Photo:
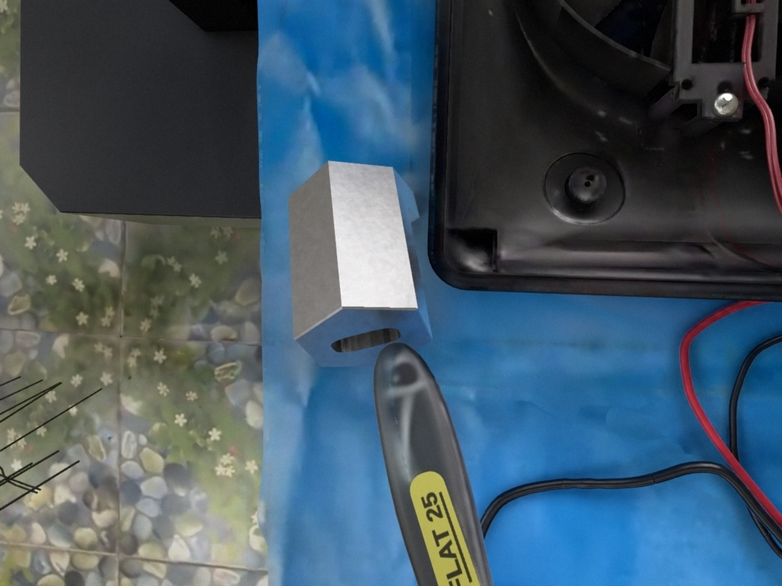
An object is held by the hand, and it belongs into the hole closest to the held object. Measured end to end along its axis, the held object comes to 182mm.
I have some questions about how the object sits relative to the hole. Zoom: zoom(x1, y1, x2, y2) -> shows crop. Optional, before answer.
zoom(140, 176, 550, 586)
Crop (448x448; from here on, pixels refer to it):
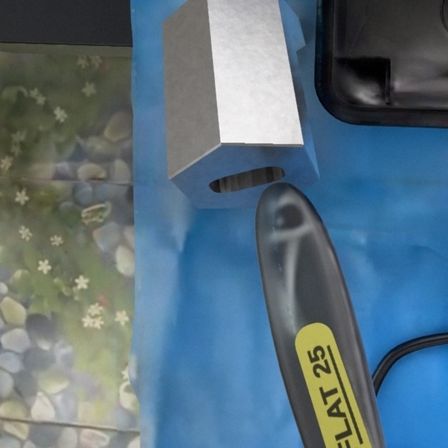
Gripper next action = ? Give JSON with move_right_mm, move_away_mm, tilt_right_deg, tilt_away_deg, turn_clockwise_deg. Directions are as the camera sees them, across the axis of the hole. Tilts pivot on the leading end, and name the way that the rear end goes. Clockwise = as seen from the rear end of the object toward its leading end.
{"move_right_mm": -7.7, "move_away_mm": 2.5, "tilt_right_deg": -6, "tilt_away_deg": 0, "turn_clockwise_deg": 0}
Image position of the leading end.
(275,183)
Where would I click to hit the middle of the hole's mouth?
(247,180)
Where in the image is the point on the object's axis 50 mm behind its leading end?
(326,373)
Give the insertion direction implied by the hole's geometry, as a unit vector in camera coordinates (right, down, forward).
[-0.13, -0.84, 0.52]
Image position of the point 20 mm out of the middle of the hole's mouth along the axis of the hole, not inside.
(254,248)
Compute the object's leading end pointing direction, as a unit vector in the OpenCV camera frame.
[-0.23, -0.82, 0.52]
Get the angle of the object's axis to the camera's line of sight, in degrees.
64°
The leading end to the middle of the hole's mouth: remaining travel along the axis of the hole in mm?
3.5 mm
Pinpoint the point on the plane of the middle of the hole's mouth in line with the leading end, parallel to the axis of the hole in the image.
(274,172)
